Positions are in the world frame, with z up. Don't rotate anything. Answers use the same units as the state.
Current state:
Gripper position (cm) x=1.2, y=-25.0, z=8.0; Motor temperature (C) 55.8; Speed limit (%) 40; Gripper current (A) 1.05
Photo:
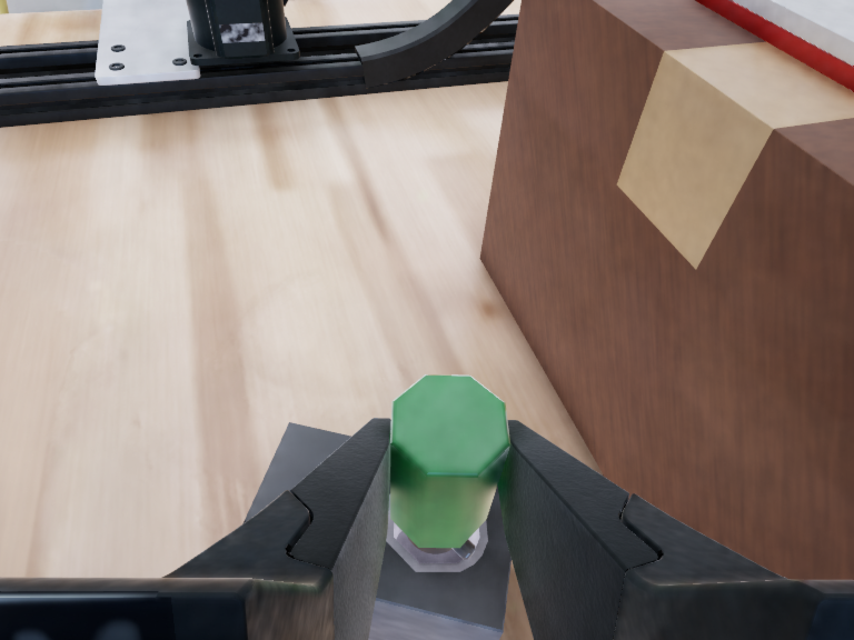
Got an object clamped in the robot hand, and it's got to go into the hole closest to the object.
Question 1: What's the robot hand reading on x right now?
1.2 cm
